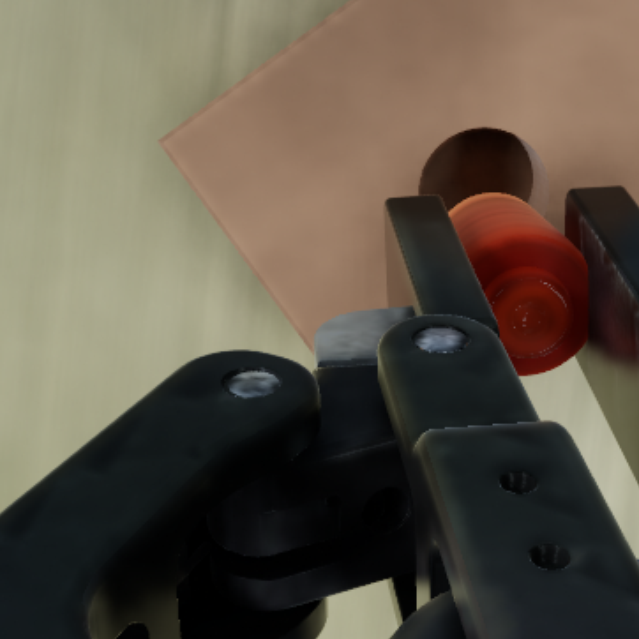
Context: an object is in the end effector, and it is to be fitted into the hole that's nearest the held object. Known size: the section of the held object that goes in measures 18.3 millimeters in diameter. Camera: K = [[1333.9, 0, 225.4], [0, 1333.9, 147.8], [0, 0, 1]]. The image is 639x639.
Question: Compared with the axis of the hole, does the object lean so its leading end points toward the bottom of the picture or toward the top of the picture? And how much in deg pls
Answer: 8° up
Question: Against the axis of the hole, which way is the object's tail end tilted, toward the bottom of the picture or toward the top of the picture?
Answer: Down
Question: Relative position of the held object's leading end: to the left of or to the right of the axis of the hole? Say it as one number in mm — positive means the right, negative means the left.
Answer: -0.1
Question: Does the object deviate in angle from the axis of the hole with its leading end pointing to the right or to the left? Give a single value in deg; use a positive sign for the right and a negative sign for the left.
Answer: -4
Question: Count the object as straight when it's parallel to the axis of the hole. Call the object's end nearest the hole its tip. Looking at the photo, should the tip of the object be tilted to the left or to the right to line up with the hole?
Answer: To the right.
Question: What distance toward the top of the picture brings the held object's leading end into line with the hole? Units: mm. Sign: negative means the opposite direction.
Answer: 6.2
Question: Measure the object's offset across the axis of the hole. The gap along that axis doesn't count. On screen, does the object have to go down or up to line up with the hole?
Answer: Up
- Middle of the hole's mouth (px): [483, 192]
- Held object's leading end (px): [490, 245]
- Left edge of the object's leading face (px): [433, 246]
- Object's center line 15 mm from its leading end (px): [510, 282]
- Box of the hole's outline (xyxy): [418, 127, 549, 255]
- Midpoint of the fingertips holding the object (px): [505, 263]
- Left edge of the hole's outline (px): [418, 191]
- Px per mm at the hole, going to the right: 6.9
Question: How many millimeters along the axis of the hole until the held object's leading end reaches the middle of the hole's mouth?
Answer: Hard to tell when looking along the axis: probably 3 to 24 mm. A side view would help.
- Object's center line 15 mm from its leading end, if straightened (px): [503, 265]
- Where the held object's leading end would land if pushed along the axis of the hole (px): [482, 233]
